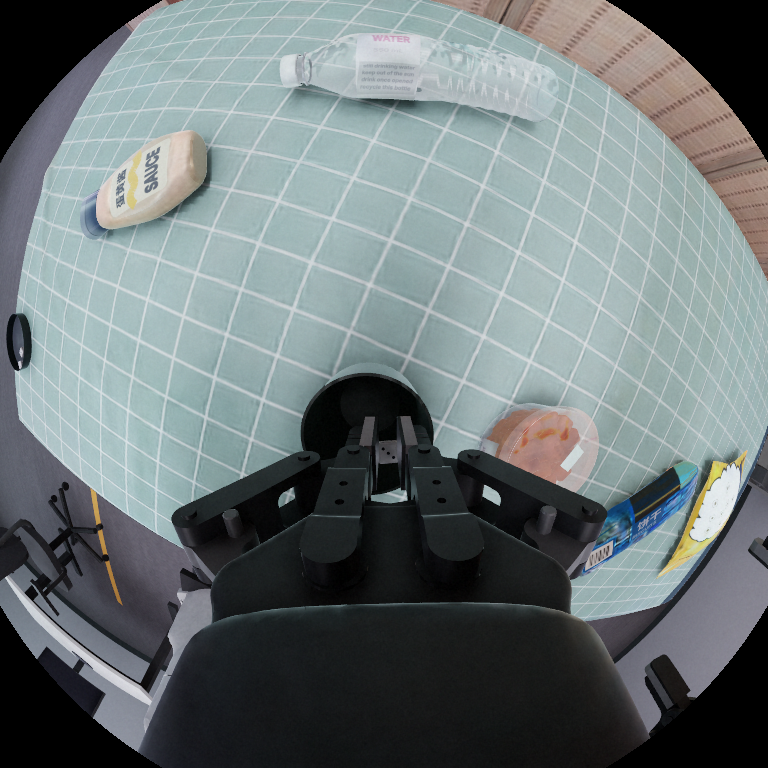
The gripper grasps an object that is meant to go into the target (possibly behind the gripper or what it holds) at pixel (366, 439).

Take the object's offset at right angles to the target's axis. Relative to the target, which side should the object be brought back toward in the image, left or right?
Left

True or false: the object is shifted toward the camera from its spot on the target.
False

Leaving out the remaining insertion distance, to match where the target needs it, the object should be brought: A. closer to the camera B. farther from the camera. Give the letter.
A

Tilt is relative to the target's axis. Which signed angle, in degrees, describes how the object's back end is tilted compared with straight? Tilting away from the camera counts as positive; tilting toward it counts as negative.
-17.8°
